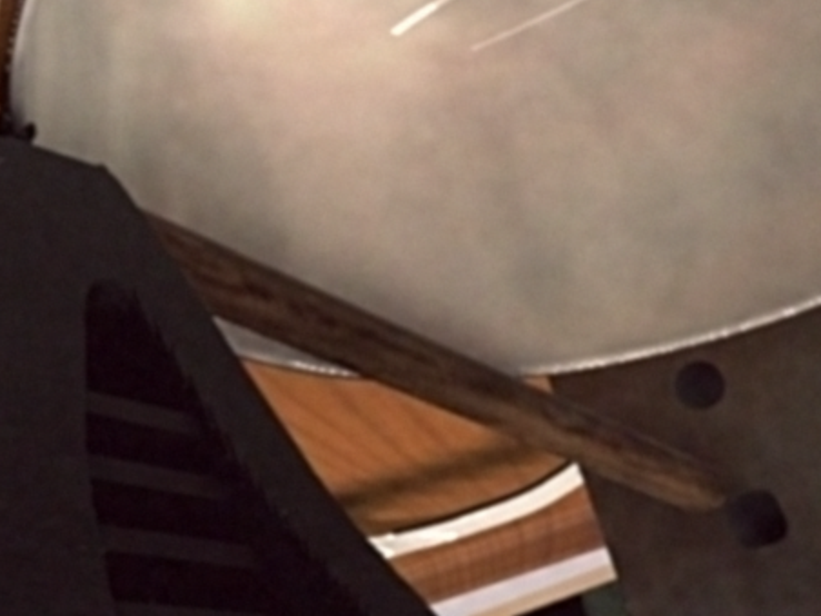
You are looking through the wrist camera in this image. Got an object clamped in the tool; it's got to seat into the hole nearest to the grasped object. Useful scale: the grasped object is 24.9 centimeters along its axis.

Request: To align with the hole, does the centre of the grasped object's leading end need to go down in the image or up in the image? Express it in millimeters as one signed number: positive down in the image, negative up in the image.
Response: 0.0
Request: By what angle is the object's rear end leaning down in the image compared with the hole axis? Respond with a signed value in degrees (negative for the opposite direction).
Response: 3
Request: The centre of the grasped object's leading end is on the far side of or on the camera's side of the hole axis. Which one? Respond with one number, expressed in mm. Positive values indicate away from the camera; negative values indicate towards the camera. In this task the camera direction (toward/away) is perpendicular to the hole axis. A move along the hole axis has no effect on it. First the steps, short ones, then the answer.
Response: Leading end at (705, 490), hole at (756, 519)
Gap along the axis ≈ 7.7 mm
Pushed straight in, it lands at (724, 501)
Its miss has a component of 35.8 px away from the camera
Scale that way ≈ 7.38 px/mm
Offset = 35.8 / 7.38 = 4.9 mm
Final answer: 4.9
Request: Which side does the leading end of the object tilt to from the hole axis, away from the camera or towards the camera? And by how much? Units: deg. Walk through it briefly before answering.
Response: If it were straight, the object would be seen about 22° from end-on
It's seen about 25° from end-on
Its rear end leans 25 - 22 = 3° away from the camera, so its leading end points towards the camera
Final answer: 3° towards
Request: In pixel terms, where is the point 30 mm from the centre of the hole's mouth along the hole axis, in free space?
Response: (674, 473)
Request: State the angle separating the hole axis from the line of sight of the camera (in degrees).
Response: 20
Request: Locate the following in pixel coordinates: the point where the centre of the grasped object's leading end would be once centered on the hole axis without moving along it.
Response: (736, 508)
